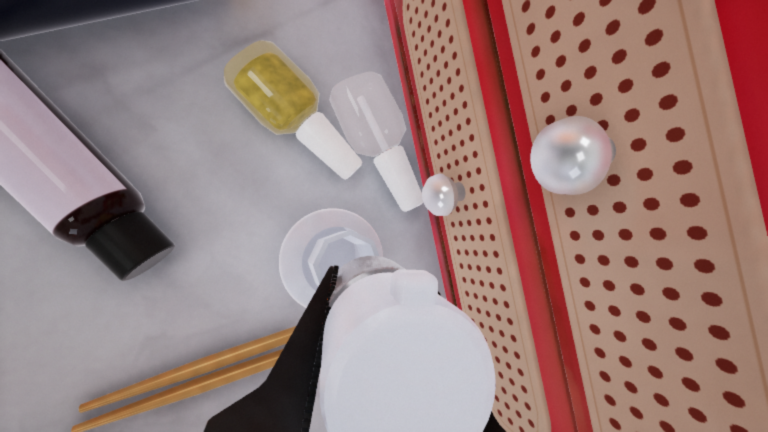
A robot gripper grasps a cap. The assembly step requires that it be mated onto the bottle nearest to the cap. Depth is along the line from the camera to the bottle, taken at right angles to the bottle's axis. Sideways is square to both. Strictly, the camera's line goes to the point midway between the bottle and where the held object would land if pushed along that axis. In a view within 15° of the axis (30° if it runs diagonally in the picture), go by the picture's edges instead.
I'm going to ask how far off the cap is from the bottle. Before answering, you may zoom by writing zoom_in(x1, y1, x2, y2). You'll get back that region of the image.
zoom_in(180, 122, 490, 432)
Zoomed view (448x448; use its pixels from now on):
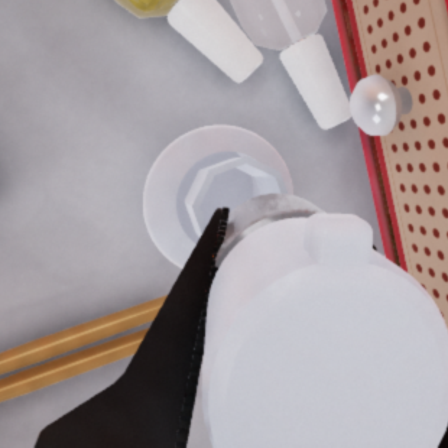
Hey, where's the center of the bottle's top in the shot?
[244, 207]
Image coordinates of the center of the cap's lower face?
[275, 258]
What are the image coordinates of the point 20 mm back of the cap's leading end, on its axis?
[292, 295]
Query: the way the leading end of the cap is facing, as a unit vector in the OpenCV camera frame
[-0.17, 0.01, 0.99]
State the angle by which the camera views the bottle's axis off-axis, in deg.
13
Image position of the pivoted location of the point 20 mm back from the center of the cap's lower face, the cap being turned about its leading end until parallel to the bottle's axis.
[312, 283]
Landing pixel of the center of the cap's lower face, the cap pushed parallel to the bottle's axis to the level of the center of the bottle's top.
[267, 254]
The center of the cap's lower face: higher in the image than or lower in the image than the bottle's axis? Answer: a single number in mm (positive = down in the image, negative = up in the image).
+6
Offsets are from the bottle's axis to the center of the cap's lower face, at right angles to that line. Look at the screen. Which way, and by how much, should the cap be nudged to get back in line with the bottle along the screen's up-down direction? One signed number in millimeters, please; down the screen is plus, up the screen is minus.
-6 mm
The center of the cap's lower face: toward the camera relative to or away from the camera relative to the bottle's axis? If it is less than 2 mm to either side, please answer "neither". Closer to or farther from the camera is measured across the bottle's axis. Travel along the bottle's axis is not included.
away
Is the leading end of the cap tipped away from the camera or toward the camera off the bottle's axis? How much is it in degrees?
6° away
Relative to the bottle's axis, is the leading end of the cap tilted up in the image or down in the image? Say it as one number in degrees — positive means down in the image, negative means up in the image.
-8
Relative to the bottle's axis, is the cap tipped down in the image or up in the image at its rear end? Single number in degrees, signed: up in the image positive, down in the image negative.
-8
